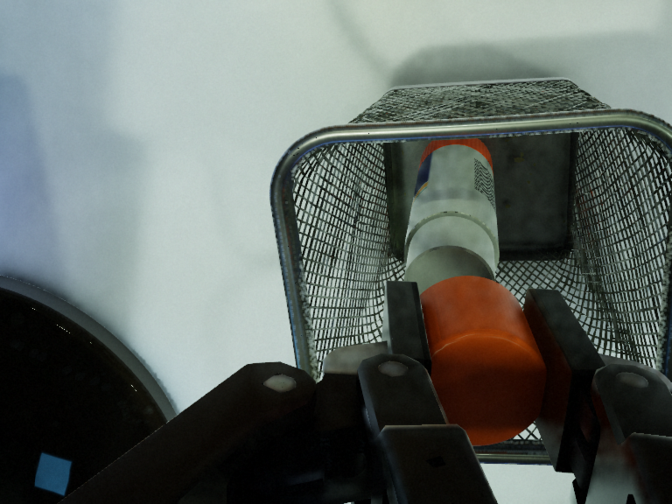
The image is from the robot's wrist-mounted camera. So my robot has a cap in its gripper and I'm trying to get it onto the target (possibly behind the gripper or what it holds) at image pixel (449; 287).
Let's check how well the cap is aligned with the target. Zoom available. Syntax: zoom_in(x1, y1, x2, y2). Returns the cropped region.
zoom_in(320, 170, 640, 490)
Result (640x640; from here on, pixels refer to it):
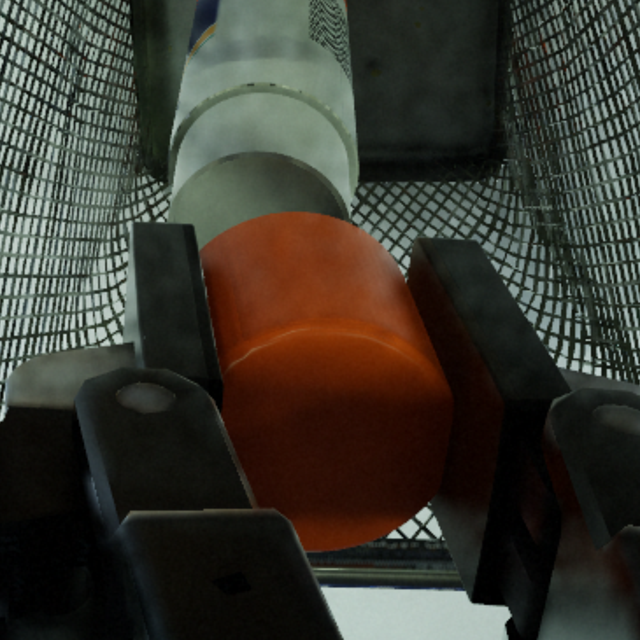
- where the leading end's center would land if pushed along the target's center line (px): (290, 214)
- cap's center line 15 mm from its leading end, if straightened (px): (287, 394)
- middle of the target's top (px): (258, 234)
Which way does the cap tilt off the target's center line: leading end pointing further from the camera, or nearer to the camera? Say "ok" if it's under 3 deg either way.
ok
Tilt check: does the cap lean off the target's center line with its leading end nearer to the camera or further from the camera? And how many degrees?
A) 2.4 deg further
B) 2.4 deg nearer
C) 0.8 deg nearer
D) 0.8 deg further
A
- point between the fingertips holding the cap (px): (290, 311)
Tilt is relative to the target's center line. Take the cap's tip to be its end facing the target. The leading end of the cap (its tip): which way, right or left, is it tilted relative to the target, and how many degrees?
Left, 7.7°
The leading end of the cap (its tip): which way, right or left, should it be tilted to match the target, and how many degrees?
Right, 7.7°
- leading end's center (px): (288, 320)
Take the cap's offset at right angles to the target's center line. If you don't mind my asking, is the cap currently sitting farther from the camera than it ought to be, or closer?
closer
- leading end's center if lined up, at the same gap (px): (252, 341)
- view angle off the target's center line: 28.0 deg
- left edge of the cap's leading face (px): (167, 321)
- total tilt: 8.1 deg
